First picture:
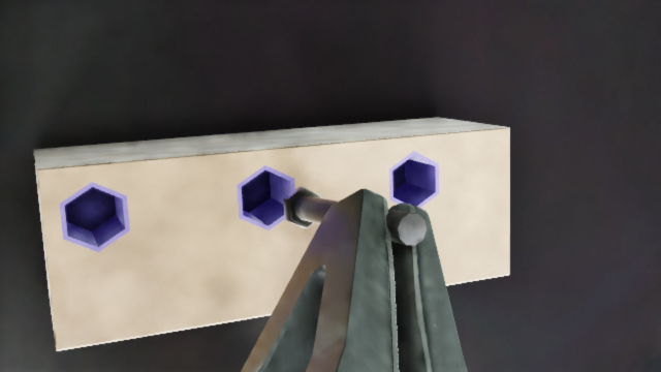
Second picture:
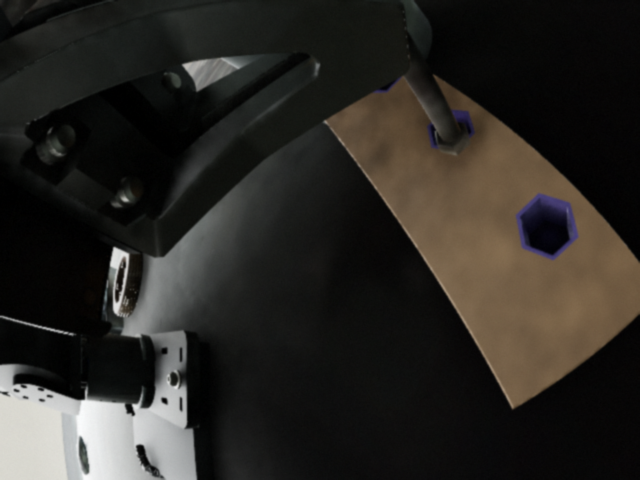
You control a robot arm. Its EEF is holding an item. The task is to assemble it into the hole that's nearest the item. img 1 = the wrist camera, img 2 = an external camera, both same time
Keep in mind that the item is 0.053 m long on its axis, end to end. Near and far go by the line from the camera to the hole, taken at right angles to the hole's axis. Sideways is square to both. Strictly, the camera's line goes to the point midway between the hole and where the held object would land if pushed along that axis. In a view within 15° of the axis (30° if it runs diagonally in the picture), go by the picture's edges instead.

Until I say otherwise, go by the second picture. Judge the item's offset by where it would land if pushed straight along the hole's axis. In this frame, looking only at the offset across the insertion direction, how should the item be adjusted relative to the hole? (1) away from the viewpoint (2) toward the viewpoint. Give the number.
1
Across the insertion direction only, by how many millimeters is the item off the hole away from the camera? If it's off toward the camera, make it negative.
-6.9 mm
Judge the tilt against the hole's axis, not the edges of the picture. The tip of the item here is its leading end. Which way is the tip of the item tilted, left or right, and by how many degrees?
Left, 6.2 degrees
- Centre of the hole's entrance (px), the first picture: [267, 198]
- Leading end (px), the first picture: [299, 206]
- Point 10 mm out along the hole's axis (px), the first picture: [280, 205]
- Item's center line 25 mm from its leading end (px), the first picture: [343, 215]
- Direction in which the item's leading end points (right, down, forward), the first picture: [-0.39, -0.04, 0.92]
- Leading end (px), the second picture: [454, 142]
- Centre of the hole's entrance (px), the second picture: [450, 129]
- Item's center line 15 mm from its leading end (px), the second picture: [435, 105]
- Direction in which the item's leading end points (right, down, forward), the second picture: [0.60, 0.29, 0.74]
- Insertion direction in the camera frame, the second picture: [0.68, 0.25, 0.69]
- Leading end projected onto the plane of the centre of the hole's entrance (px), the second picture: [459, 147]
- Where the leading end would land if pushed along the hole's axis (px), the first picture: [295, 204]
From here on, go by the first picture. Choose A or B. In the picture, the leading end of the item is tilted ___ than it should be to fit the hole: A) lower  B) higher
A
